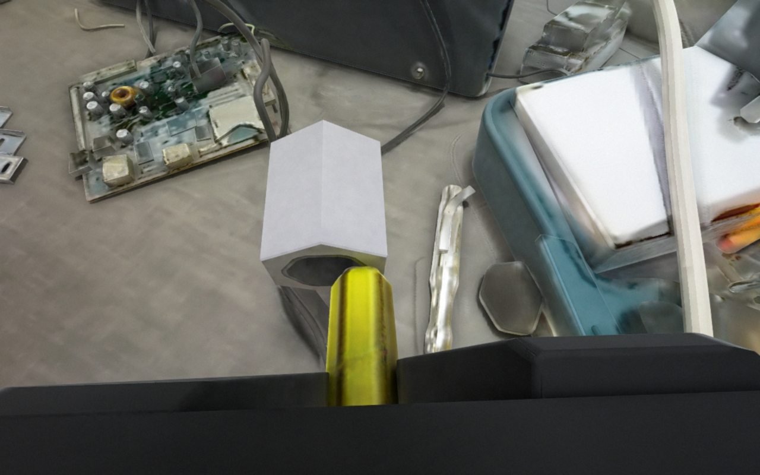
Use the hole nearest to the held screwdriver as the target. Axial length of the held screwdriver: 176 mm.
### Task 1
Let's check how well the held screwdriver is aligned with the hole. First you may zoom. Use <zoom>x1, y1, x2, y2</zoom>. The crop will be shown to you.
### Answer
<zoom>280, 170, 560, 450</zoom>
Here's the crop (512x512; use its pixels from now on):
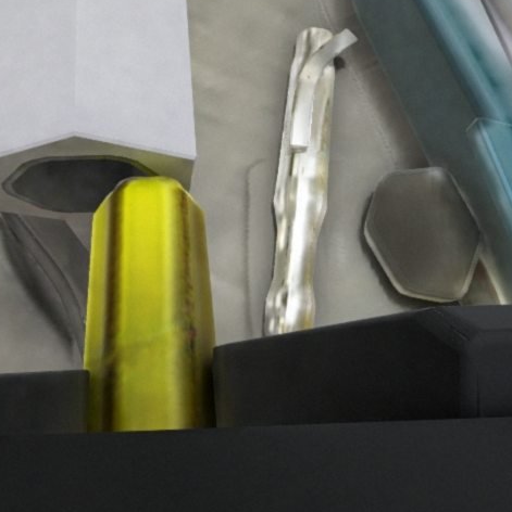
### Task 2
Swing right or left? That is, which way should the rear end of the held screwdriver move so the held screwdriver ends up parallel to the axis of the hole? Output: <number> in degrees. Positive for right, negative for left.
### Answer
+1
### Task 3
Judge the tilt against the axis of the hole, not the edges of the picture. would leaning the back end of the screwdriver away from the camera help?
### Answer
yes
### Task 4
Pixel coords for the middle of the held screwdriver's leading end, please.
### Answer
(147, 190)
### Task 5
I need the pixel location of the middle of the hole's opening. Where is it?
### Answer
(86, 186)
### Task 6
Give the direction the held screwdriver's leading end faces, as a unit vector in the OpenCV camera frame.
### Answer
[-0.06, -0.77, 0.64]
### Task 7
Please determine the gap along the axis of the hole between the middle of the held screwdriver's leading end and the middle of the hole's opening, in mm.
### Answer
1.1 mm
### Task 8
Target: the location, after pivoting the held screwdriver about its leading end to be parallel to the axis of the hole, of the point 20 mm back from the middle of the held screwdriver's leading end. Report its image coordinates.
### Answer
(151, 303)
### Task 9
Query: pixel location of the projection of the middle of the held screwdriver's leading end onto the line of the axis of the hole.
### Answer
(86, 192)
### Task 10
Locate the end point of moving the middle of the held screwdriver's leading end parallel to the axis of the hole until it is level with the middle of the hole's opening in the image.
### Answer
(147, 185)
